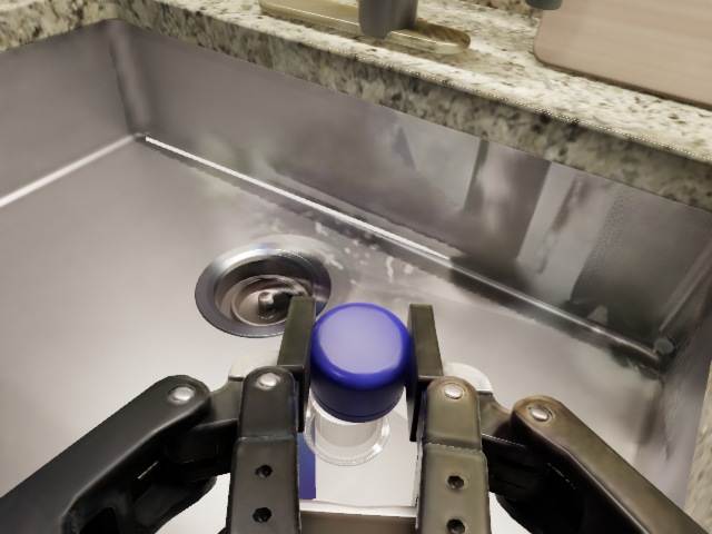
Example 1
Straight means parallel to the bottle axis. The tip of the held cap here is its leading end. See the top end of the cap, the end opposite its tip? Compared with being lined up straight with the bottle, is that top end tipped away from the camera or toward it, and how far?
Toward the camera, 4.4 degrees.
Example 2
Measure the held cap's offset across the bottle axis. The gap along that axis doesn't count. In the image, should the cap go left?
Yes
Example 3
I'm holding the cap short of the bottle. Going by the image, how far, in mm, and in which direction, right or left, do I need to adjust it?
2.4 mm, left
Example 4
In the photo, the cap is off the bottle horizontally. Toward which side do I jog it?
The left side
